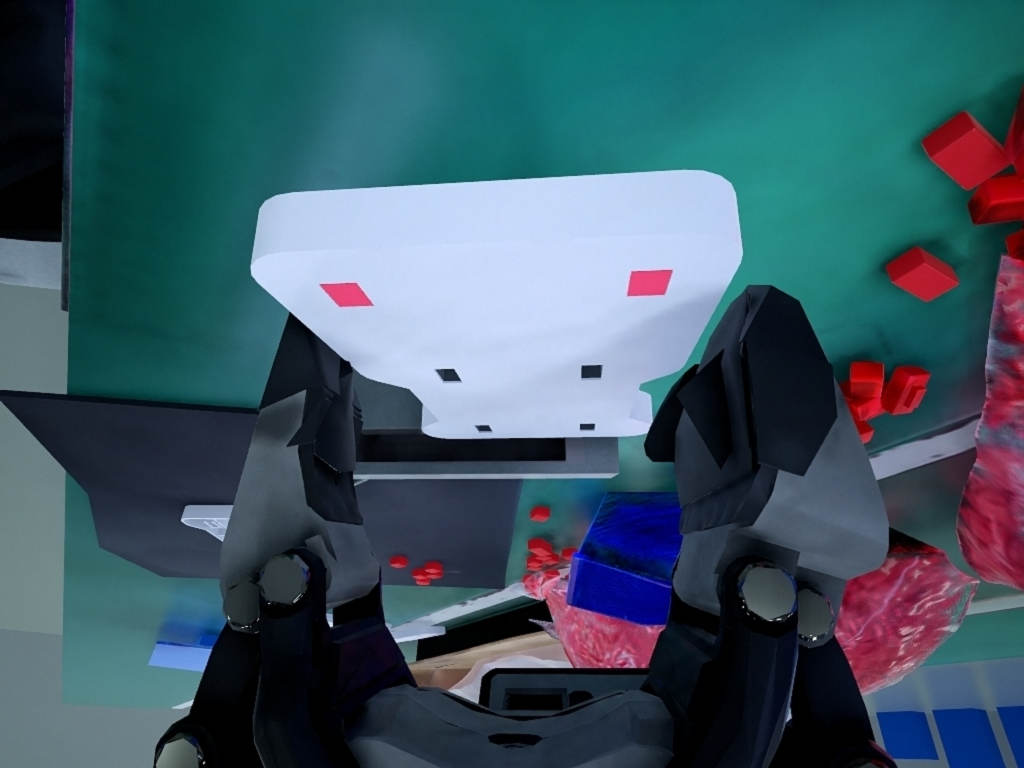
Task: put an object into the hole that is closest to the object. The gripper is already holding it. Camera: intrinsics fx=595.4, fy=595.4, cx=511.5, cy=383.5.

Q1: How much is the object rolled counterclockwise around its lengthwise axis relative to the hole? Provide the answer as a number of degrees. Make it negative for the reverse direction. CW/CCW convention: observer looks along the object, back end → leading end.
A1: 0
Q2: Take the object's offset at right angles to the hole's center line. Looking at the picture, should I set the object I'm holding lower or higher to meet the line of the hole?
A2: lower
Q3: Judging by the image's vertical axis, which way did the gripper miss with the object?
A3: Up
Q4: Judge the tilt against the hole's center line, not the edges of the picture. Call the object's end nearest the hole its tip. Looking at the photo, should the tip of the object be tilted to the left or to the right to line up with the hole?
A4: To the left.
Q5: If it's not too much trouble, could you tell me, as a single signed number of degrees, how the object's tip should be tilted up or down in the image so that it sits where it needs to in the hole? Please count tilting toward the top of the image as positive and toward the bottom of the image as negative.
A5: +6°
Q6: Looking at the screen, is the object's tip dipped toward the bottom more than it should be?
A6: Yes
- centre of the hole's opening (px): (456, 444)
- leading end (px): (537, 423)
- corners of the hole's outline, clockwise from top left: (351, 429), (565, 427), (566, 460), (349, 462)
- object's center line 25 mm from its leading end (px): (532, 403)
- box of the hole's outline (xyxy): [349, 427, 566, 462]
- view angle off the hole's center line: 11°
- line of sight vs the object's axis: 14°
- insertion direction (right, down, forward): [0.08, 0.20, 0.98]
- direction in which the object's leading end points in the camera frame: [0.10, 0.29, 0.95]
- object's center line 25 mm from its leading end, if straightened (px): (534, 412)
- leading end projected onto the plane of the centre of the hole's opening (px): (538, 424)
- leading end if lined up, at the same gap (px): (455, 444)
